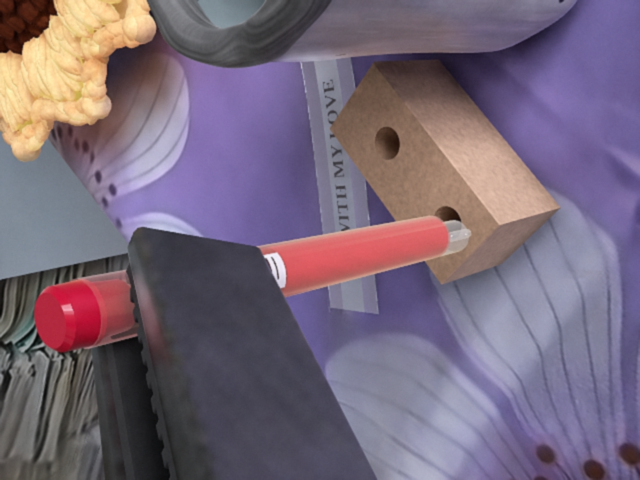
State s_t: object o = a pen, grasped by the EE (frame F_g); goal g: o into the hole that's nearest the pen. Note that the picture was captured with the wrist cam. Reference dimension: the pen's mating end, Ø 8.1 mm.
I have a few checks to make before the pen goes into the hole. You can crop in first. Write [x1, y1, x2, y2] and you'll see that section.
[370, 130, 530, 290]
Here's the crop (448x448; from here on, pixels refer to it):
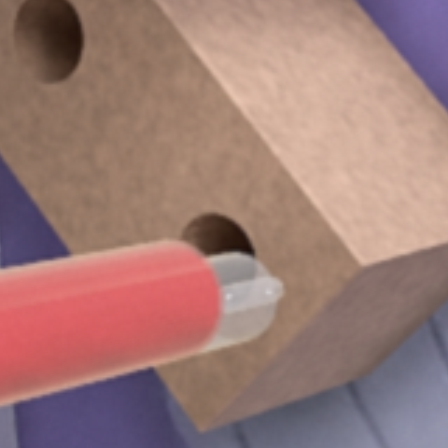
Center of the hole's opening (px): (216,262)
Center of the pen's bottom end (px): (276,287)
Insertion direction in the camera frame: [0.72, -0.17, 0.67]
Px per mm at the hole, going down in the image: 10.3
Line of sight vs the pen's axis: 29°
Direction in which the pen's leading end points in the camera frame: [0.63, -0.12, 0.77]
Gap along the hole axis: 2 mm
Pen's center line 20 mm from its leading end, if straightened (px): (140,326)
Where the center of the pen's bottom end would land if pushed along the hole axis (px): (292,283)
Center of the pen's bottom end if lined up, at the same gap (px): (200,266)

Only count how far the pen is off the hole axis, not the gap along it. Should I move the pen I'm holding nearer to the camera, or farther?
I should move it farther.

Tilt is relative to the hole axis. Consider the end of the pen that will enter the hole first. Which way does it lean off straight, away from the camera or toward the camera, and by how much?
Away from the camera, 8°

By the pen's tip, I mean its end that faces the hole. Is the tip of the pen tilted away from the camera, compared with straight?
Yes

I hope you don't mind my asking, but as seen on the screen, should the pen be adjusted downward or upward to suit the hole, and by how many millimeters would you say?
Upward, 4 mm

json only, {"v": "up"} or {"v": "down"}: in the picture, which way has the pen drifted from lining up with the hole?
{"v": "down"}
